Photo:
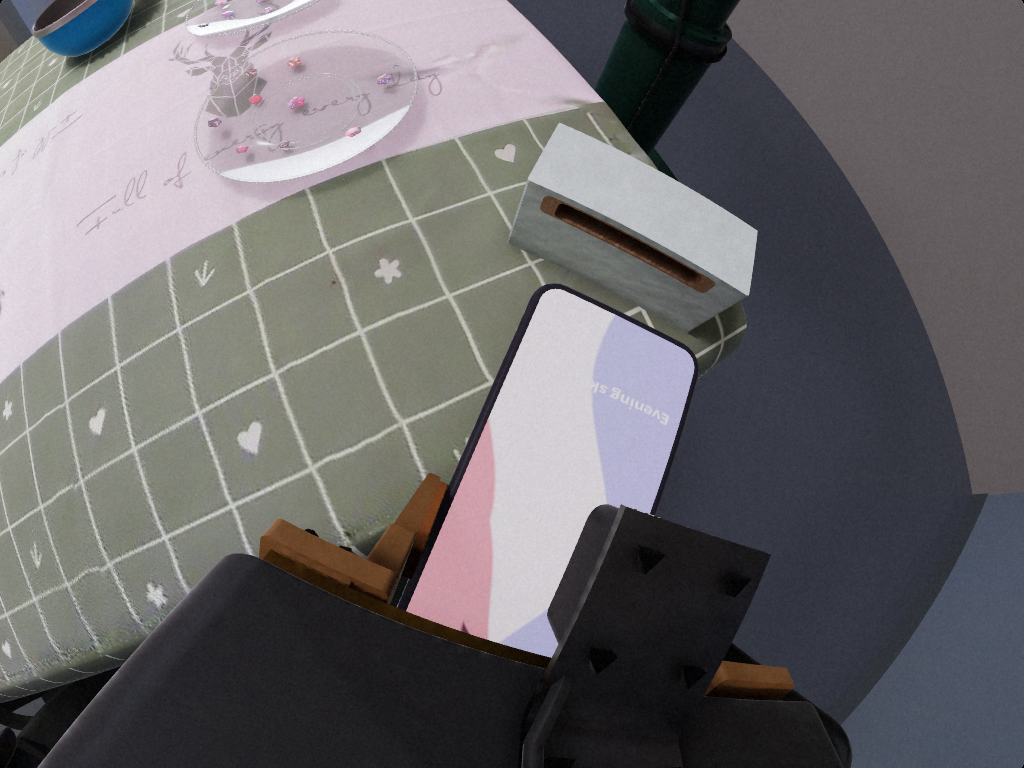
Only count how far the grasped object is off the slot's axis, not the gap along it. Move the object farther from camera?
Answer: Yes
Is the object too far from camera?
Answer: No
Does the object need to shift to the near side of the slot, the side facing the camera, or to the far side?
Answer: far
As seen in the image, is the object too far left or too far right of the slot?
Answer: Too far right
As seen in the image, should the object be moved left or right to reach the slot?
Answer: Left
